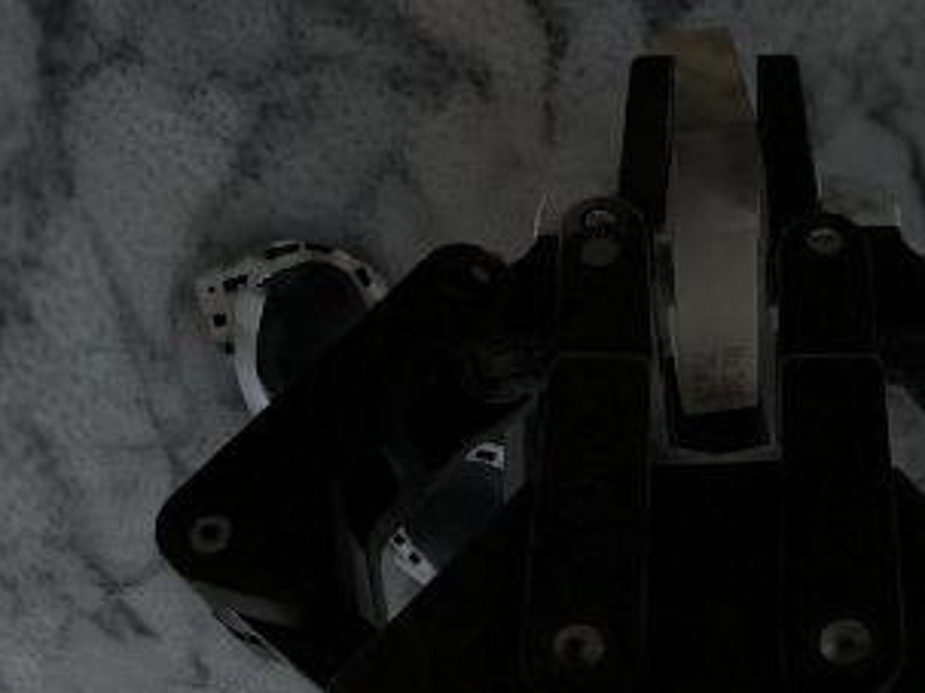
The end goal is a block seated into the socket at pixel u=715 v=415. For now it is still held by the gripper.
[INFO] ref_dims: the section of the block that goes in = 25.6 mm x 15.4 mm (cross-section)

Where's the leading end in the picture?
(711, 363)
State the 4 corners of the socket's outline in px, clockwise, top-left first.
(668, 367), (746, 358), (764, 465), (680, 476)
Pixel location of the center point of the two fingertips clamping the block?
(714, 99)
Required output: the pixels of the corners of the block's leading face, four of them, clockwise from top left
(668, 321), (738, 310), (758, 406), (683, 418)
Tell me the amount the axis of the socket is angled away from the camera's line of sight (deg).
32°
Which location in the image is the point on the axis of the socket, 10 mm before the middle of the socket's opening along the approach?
(712, 388)
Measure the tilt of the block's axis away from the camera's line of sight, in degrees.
36°
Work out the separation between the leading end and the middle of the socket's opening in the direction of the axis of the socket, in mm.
3.5 mm
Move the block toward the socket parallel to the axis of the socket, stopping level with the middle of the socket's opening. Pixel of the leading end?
(712, 372)
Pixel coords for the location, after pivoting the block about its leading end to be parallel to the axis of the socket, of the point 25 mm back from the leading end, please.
(705, 287)
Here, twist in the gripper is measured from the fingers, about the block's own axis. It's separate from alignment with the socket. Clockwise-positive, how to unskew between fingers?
+8°
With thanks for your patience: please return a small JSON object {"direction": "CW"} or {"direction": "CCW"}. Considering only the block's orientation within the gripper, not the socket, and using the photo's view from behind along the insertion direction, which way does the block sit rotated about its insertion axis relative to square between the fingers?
{"direction": "CCW"}
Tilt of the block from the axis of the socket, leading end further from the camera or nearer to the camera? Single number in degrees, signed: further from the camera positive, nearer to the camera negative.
-1
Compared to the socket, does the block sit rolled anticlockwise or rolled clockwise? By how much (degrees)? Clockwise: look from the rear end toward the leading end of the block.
Anticlockwise, 2°
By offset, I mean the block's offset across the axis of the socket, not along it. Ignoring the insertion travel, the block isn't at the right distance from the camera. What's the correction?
Bring it closer to the camera.
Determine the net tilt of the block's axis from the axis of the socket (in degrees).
1°
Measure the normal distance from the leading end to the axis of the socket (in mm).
10.7 mm
